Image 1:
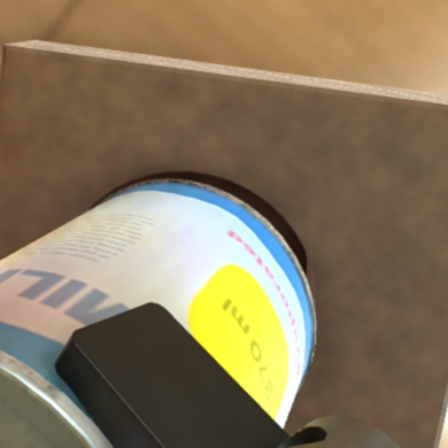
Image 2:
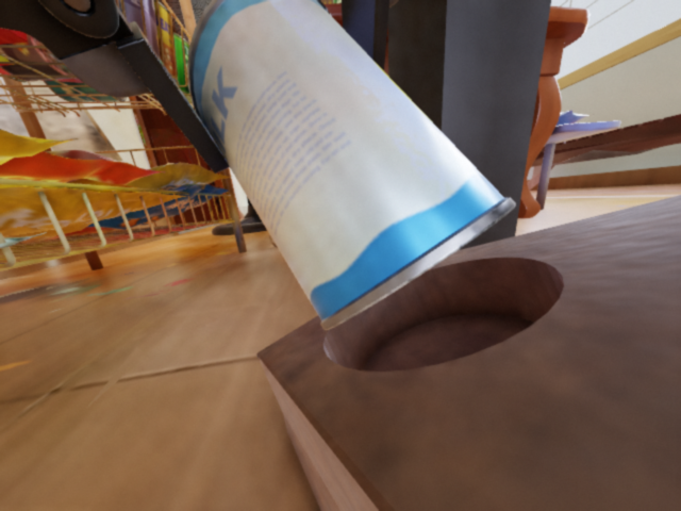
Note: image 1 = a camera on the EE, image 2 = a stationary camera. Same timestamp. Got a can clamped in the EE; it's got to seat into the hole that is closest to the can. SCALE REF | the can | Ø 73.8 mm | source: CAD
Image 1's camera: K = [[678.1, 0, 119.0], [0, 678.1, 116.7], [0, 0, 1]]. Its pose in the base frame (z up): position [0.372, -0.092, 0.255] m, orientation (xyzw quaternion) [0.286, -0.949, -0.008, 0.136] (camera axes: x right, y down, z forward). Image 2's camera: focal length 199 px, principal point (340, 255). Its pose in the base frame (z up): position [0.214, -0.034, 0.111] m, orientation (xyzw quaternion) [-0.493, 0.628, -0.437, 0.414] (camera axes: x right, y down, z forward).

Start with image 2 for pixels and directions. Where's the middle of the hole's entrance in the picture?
(416, 299)
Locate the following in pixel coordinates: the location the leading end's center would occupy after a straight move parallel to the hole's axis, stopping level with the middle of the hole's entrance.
(418, 297)
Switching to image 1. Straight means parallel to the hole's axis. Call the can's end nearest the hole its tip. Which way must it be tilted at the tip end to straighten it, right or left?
left
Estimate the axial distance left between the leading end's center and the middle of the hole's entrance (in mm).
10.1
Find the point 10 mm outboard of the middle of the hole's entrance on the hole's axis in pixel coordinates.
(180, 311)
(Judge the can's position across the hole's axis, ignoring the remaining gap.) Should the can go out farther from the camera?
Yes
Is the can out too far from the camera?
No
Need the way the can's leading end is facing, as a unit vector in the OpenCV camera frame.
[0.42, -0.14, 0.90]
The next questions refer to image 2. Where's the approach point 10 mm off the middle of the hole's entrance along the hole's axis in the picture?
(405, 274)
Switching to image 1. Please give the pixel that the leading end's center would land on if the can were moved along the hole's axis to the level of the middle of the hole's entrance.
(183, 293)
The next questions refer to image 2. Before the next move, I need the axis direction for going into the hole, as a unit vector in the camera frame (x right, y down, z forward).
[0.41, 0.91, 0.00]
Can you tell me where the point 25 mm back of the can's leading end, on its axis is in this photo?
(369, 221)
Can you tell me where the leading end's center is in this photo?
(407, 273)
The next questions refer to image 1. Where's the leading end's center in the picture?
(180, 307)
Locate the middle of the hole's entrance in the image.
(182, 297)
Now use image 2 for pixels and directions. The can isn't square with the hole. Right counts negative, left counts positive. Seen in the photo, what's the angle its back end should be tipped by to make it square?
-12°
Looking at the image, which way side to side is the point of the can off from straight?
Right
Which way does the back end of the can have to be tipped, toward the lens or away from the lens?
Toward the lens
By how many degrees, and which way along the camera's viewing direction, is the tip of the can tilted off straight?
9° toward the camera
